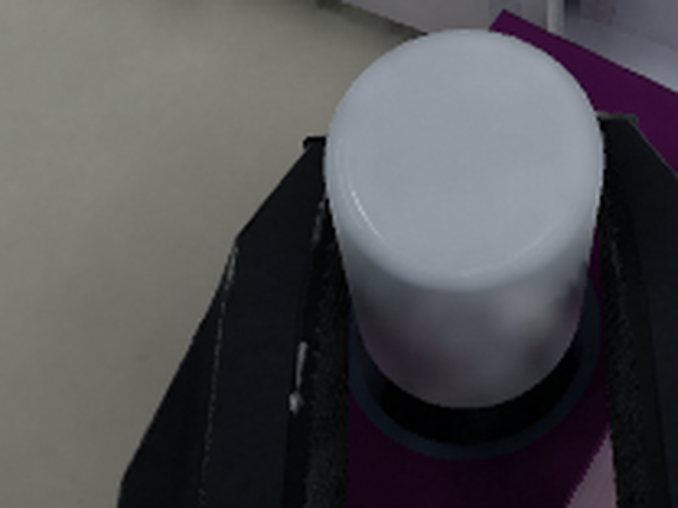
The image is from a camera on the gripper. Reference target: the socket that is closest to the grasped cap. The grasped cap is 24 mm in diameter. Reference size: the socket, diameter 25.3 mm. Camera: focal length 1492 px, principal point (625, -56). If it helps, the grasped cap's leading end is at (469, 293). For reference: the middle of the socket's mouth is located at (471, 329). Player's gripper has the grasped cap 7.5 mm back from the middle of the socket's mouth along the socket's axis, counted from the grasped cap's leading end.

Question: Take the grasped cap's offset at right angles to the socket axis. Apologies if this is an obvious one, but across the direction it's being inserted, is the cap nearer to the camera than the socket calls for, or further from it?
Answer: further
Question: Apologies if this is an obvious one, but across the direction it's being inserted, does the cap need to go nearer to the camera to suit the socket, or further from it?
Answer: nearer
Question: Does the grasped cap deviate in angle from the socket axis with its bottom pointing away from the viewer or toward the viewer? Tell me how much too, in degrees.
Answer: Away, 7.2°
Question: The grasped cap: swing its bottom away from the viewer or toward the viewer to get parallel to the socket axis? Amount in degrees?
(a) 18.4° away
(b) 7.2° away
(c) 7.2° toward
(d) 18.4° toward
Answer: c
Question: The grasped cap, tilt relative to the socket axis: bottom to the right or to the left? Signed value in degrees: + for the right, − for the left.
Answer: -2.1
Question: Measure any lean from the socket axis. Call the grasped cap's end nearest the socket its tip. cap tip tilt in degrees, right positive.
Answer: -2.1
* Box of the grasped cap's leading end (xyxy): [355, 186, 581, 408]
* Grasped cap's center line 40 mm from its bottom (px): (465, 158)
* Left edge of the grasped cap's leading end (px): (355, 315)
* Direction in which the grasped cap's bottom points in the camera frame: [-0.08, 0.49, 0.87]
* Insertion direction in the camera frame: [-0.02, 0.58, 0.81]
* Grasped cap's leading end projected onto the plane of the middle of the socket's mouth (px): (473, 320)
